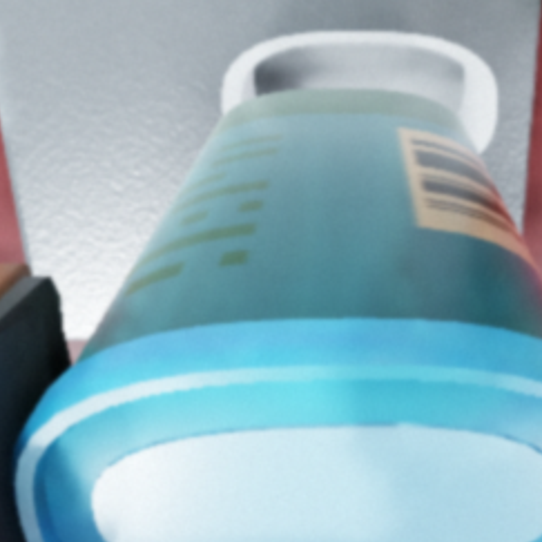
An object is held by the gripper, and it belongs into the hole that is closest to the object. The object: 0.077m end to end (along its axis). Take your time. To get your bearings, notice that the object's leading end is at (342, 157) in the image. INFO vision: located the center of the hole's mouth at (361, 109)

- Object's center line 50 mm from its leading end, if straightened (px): (335, 312)
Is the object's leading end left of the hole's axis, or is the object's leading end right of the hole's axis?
Left
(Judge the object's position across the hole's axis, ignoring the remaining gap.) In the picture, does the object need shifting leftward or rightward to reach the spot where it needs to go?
It needs shifting rightward.
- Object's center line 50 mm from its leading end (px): (337, 310)
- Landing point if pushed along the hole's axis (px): (343, 128)
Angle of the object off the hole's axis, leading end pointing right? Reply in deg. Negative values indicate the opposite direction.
0
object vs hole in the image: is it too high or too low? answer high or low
low
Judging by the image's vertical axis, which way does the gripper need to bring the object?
Up
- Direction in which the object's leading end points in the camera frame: [-0.07, -0.39, 0.92]
